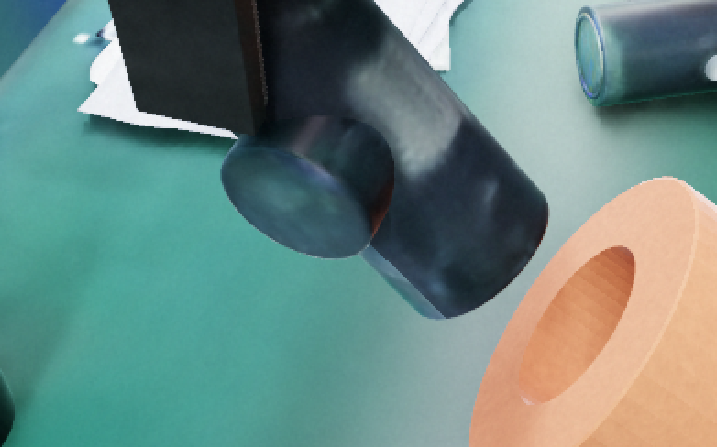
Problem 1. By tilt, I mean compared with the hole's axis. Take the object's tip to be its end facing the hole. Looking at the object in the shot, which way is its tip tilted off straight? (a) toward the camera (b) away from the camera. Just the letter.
b

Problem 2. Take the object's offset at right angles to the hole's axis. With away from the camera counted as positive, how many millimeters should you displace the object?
5.4 mm

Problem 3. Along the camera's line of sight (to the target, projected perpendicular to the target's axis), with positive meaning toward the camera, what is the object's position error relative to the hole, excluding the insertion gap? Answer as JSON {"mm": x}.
{"mm": 5.4}

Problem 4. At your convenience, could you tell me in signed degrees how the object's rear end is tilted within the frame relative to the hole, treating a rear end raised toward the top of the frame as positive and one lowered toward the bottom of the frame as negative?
+10°

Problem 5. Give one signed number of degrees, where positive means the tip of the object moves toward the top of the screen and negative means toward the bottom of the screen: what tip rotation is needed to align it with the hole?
10
